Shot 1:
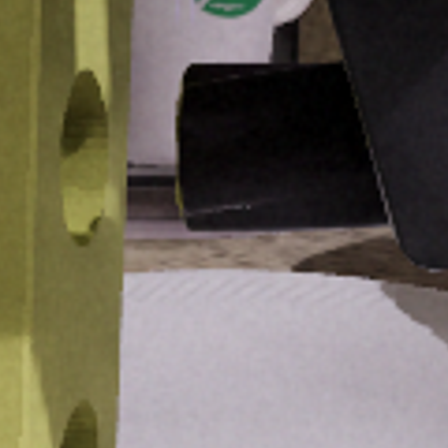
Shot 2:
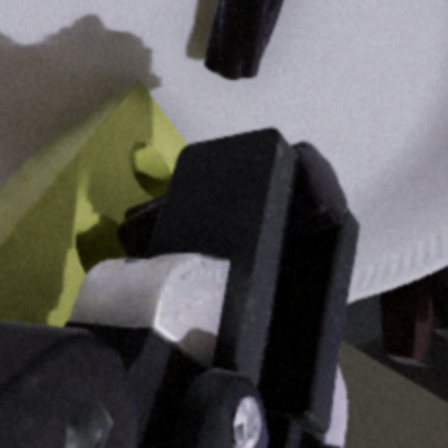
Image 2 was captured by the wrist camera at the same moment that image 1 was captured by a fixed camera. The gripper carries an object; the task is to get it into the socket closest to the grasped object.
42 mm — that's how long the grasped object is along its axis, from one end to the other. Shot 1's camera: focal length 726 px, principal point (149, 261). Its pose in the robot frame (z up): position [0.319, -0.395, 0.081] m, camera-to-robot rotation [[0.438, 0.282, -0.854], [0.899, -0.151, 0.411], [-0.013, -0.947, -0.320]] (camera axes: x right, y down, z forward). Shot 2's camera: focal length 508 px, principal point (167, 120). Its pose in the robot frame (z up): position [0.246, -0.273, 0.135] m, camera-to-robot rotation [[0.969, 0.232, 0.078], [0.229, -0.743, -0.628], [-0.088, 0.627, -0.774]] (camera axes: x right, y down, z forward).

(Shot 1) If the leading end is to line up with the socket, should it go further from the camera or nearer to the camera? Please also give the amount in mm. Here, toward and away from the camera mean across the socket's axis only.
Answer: 1 mm further
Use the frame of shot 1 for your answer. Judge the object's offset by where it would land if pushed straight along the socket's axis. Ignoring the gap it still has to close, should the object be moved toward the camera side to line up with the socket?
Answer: No
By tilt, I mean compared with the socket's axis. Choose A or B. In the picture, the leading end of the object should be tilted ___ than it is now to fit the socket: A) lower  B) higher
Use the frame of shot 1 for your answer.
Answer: B
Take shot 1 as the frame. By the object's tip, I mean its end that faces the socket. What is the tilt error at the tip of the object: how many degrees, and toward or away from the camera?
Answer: 3° away from the camera
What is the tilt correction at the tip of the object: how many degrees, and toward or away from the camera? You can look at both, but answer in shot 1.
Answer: 3° toward the camera
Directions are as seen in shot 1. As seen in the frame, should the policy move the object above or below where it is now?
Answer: Below
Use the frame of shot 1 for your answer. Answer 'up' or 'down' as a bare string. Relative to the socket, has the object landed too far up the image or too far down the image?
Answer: up
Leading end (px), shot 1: (177, 149)
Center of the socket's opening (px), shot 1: (87, 160)
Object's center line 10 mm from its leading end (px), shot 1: (279, 146)
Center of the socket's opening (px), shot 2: (107, 250)
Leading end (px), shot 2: (141, 243)
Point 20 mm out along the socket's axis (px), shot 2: (176, 216)
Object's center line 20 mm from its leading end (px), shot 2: (220, 214)
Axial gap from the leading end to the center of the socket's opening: 10 mm
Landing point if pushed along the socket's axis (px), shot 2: (108, 258)
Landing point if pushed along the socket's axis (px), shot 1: (84, 147)
